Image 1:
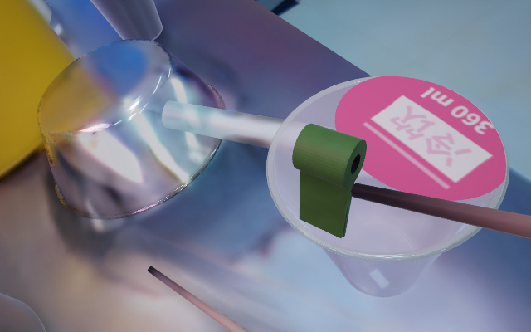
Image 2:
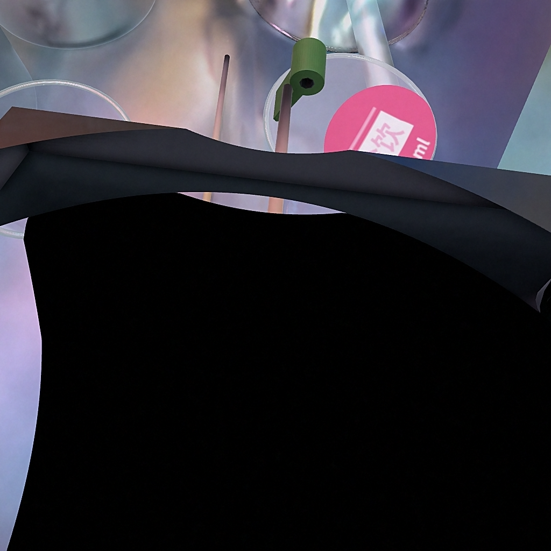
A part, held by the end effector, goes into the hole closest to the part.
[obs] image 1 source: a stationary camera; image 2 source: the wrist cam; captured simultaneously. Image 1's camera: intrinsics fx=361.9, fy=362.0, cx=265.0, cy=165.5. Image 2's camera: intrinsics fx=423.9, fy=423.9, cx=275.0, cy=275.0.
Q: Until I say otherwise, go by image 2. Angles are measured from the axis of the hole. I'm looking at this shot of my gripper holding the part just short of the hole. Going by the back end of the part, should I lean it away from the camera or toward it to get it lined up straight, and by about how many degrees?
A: Away from the camera, 19°
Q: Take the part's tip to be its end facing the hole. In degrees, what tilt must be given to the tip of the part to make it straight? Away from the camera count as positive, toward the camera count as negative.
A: -19°
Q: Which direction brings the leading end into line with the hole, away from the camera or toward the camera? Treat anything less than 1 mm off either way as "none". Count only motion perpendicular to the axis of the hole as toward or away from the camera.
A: none
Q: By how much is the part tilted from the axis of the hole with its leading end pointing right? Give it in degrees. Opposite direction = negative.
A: 0
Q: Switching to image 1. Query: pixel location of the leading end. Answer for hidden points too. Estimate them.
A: (355, 190)
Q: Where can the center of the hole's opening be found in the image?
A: (355, 164)
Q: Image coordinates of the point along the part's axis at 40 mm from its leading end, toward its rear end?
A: (499, 220)
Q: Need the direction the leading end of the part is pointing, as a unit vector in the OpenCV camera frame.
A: [-0.68, -0.13, 0.72]
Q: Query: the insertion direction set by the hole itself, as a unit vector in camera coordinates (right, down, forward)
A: [-0.80, -0.33, 0.50]
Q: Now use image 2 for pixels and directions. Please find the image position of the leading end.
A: (287, 88)
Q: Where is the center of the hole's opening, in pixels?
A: (306, 83)
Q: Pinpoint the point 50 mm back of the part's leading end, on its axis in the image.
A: (281, 152)
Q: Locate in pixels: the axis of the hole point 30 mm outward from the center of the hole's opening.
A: (302, 135)
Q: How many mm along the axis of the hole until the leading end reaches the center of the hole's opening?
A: 4.3 mm
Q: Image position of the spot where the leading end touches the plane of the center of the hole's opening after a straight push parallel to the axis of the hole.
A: (288, 81)
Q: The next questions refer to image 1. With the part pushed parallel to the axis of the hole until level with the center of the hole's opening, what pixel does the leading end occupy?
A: (343, 185)
